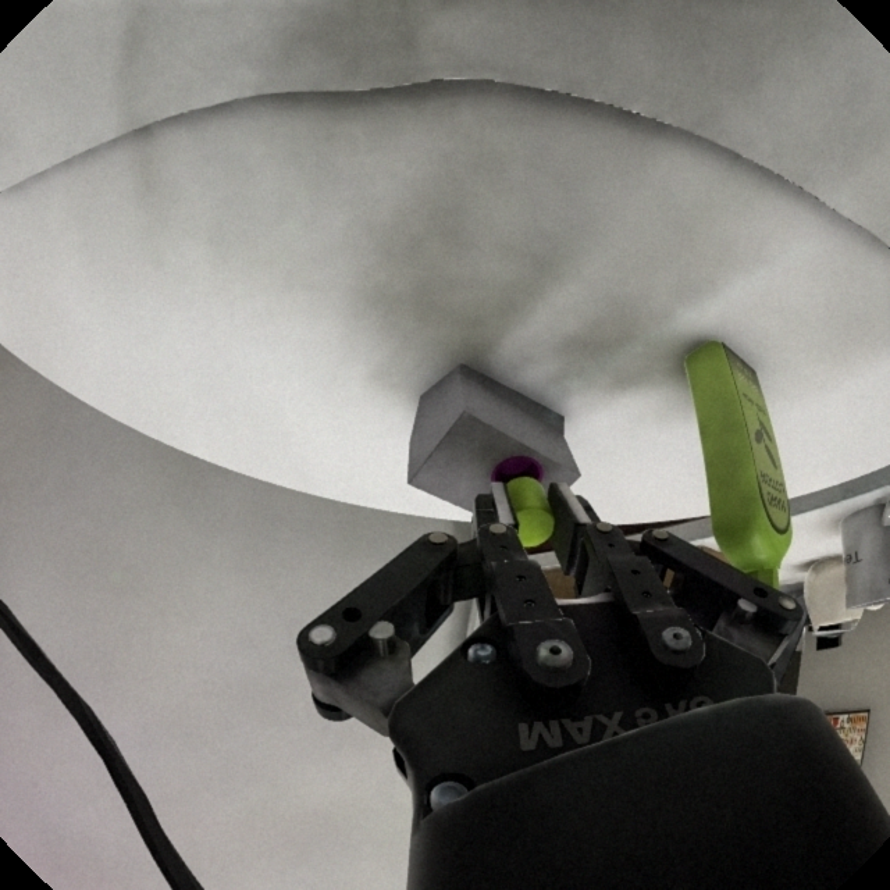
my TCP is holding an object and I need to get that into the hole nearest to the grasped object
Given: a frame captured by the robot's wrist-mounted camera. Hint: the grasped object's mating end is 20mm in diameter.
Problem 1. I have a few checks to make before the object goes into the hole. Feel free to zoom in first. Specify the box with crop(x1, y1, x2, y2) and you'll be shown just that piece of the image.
crop(430, 400, 580, 550)
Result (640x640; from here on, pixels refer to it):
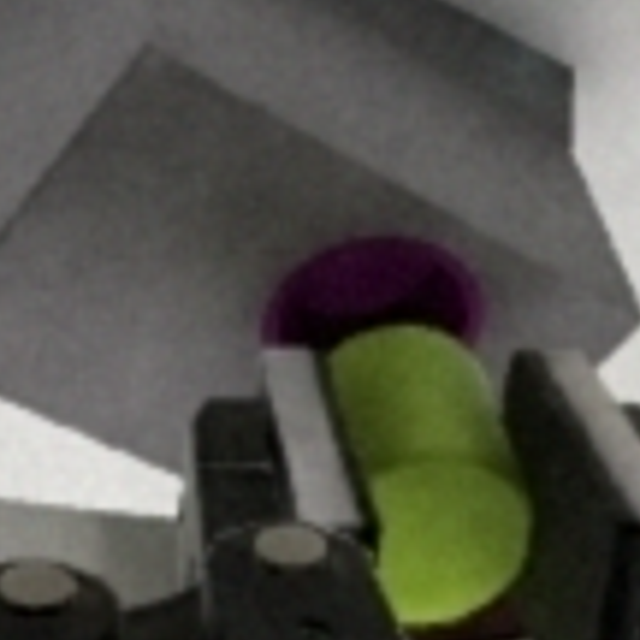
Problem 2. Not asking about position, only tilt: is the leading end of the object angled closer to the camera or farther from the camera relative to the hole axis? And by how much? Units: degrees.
11° farther
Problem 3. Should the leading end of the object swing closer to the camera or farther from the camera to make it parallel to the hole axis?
closer
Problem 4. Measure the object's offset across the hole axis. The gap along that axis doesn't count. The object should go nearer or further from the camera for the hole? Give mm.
Further, 1.9 mm.
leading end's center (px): [394, 407]
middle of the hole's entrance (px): [373, 325]
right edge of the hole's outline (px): [468, 300]
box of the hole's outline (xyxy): [276, 248, 468, 397]
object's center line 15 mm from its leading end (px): [419, 491]
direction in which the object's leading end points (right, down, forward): [0.00, -0.42, 0.91]
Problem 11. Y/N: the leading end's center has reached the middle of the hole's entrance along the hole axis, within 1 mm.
no
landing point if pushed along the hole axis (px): [370, 312]
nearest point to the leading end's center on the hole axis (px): [397, 420]
